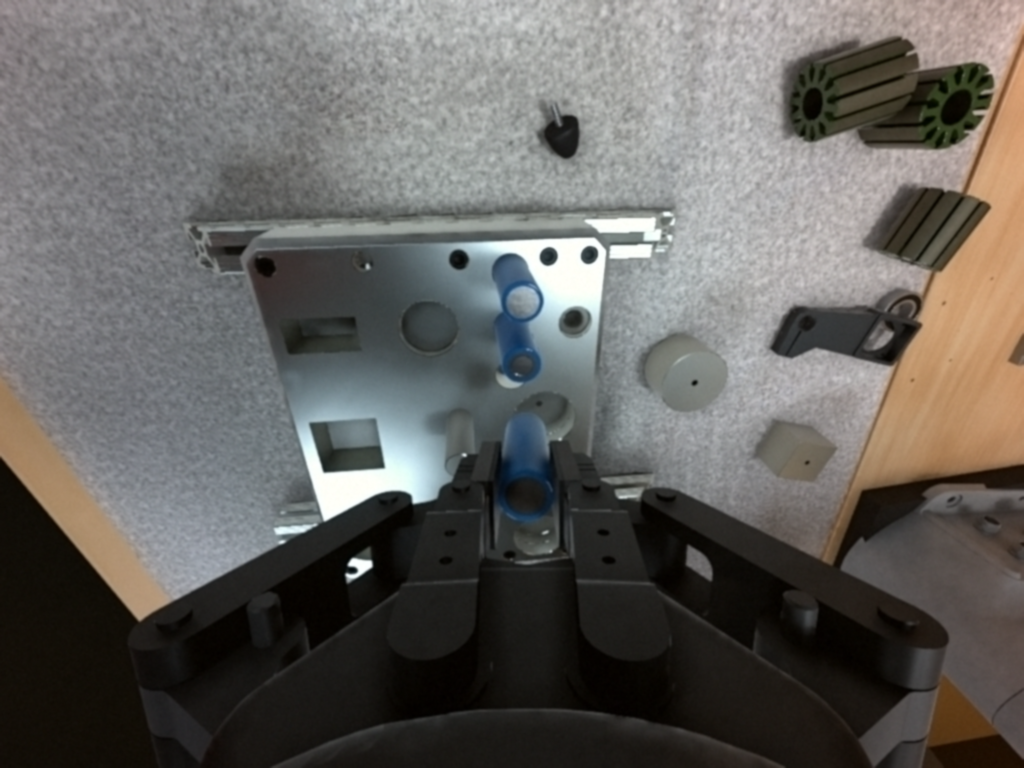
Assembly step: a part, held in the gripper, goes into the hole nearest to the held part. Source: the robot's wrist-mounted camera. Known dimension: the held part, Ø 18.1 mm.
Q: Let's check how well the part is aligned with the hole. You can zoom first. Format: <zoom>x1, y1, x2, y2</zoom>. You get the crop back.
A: <zoom>400, 360, 730, 690</zoom>
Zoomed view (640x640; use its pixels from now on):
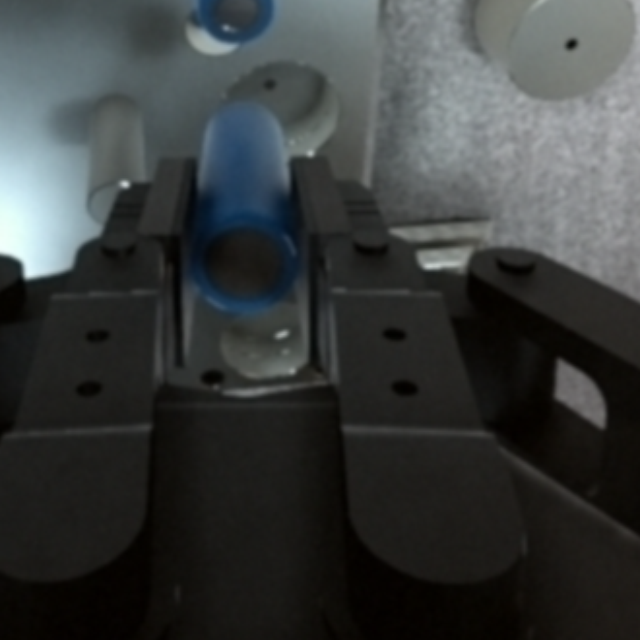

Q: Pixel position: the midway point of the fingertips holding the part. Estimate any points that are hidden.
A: [243, 219]

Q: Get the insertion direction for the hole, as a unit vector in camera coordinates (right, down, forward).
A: [-0.11, -0.48, 0.87]

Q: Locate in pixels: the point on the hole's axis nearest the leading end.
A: [244, 140]

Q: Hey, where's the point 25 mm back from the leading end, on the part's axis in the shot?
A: [243, 177]

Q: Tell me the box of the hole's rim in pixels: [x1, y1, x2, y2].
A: [186, 0, 247, 54]

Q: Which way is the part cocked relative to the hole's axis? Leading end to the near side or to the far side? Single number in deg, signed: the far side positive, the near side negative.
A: 17

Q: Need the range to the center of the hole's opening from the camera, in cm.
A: 25.3 cm

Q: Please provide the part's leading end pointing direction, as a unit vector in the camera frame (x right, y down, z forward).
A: [0.03, -0.22, 0.97]

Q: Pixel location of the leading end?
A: [243, 137]

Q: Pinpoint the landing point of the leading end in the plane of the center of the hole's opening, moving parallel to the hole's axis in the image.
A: [216, 25]

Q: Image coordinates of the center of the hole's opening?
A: [217, 28]

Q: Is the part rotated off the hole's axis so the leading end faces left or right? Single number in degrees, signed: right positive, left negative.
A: 4

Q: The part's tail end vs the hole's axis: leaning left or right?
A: left

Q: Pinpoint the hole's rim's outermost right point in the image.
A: [247, 20]

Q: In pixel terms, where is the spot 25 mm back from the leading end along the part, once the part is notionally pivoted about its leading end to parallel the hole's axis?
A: [259, 205]
